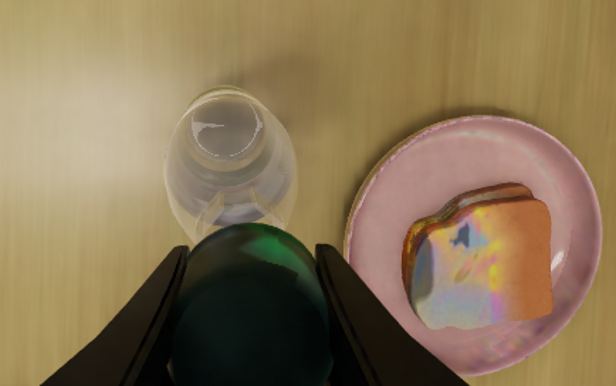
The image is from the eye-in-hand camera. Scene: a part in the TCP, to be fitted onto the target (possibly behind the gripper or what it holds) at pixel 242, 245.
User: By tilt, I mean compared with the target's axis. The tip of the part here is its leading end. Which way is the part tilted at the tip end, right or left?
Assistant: Right

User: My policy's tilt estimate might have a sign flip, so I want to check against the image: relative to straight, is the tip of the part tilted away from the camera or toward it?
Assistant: The tip is tilted away from the camera.

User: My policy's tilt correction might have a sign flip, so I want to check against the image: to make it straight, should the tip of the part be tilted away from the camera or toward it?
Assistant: The tip should be tilted toward the camera.
